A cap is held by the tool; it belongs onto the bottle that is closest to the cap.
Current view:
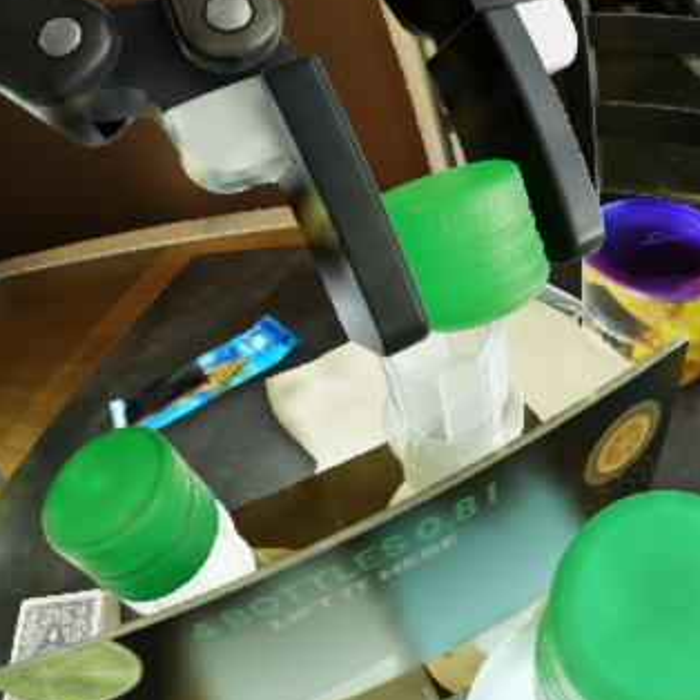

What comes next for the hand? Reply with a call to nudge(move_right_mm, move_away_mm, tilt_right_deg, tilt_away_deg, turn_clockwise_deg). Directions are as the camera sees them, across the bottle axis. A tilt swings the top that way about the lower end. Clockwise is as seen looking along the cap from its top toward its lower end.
nudge(-6.0, -2.8, 7, -16, 0)
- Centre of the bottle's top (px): (437, 333)
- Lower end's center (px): (470, 296)
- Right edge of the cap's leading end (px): (548, 274)
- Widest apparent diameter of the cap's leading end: 164 px
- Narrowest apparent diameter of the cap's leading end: 61 px
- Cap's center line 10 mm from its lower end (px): (450, 235)
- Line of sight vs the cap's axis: 69°
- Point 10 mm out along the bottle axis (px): (425, 279)
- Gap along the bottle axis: 3.6 mm
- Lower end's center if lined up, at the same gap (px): (433, 315)
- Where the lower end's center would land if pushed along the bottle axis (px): (473, 315)
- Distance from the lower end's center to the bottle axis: 6.7 mm
